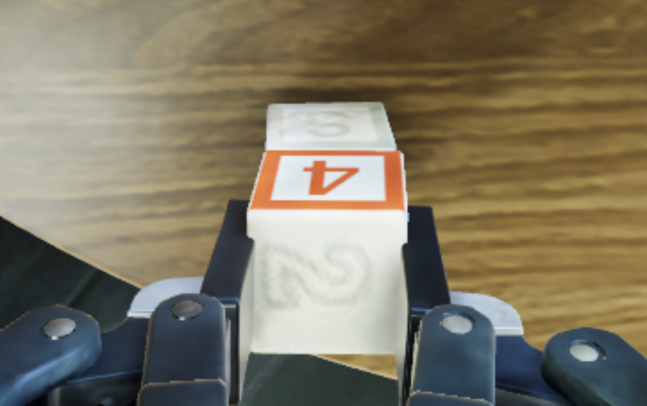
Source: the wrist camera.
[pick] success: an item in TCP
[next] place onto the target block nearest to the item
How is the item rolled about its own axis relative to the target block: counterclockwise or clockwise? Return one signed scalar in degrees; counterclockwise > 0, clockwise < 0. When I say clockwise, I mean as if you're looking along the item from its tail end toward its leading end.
0
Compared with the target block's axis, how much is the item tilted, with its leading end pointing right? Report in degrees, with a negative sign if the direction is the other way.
5
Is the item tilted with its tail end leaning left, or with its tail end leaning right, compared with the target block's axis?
left
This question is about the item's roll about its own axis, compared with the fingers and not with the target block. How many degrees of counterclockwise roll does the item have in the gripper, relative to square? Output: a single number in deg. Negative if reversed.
2
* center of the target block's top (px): [331, 210]
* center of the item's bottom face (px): [332, 213]
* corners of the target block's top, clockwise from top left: [264, 149], [398, 147], [395, 268], [266, 271]
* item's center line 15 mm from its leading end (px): [330, 246]
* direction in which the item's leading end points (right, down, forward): [0.04, -0.24, 0.97]
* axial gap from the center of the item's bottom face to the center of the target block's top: 2.4 mm
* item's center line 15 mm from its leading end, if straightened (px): [337, 246]
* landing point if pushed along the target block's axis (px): [332, 209]
